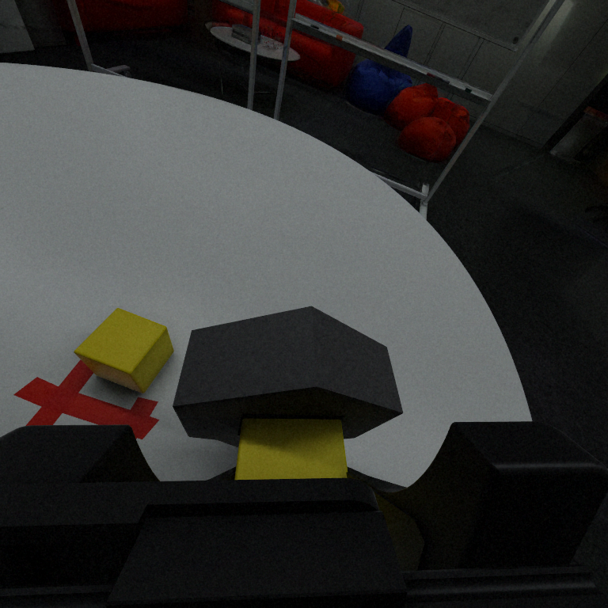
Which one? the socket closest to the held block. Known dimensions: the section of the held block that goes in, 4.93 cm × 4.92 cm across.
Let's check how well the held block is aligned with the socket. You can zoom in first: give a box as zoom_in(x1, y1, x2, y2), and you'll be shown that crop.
zoom_in(200, 330, 400, 530)
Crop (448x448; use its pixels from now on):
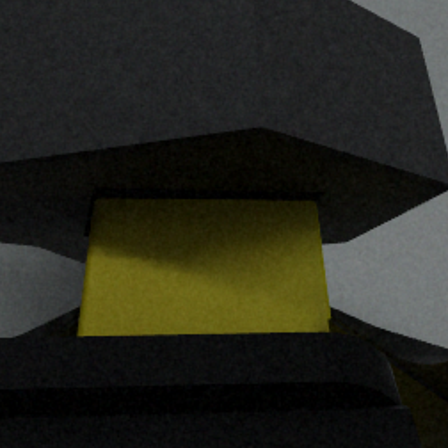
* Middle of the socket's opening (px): x=193, y=216
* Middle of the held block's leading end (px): x=196, y=235
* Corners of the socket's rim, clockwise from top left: x=93, y=187, x=326, y=192, x=263, y=238, x=83, y=236
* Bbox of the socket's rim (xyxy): [83, 187, 326, 238]
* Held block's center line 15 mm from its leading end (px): x=196, y=304
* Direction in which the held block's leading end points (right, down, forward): [-0.04, -0.71, 0.70]
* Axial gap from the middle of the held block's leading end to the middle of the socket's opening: 4.1 mm
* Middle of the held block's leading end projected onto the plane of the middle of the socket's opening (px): x=196, y=217
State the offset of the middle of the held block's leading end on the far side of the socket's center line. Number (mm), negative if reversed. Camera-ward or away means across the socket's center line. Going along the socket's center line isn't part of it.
0.6
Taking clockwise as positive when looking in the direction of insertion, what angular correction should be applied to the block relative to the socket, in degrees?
5°
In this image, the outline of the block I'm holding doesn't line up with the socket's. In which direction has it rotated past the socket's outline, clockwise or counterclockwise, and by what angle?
Counterclockwise, 5°.
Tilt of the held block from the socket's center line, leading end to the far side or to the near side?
Far side
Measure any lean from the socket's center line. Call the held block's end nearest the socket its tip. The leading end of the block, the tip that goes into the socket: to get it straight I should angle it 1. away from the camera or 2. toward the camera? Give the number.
2
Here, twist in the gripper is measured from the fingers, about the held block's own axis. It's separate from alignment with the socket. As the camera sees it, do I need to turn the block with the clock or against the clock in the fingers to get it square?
against
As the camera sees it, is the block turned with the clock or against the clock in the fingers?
with
